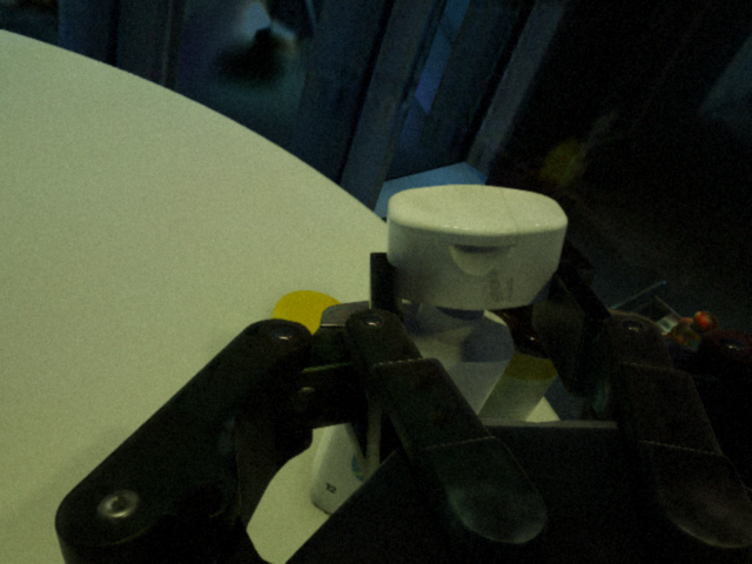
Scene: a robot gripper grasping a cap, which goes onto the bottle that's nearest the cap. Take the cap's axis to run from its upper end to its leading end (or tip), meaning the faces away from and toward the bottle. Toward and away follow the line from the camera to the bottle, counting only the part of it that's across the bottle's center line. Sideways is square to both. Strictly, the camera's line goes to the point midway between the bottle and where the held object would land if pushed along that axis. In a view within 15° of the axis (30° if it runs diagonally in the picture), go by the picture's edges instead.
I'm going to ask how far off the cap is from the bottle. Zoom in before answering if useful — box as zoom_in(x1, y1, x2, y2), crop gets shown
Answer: zoom_in(320, 130, 580, 390)
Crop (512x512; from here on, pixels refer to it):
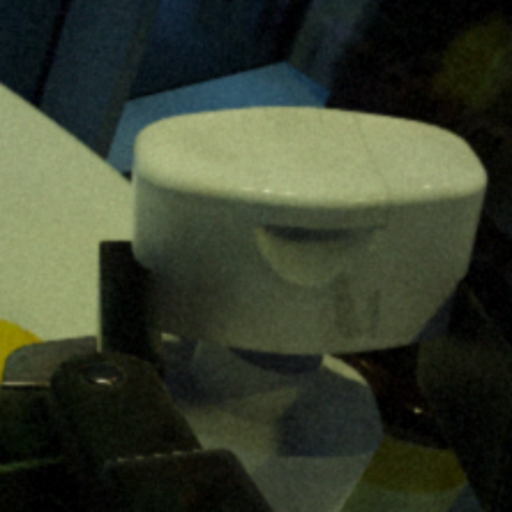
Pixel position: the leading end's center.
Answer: [290, 296]
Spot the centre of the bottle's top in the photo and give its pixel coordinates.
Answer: [268, 331]
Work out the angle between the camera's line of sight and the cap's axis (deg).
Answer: 59 degrees
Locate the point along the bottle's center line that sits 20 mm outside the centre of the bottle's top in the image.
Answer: [319, 225]
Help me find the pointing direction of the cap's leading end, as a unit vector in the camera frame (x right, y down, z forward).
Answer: [-0.03, 0.85, 0.52]
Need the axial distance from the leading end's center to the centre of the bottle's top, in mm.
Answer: 9 mm
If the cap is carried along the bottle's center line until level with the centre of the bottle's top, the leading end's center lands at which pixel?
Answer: [267, 344]
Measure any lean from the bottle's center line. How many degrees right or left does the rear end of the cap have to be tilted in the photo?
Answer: 16° right.
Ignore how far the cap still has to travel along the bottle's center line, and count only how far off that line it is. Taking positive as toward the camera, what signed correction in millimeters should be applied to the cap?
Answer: -3 mm
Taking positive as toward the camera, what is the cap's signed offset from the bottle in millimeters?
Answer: +3 mm
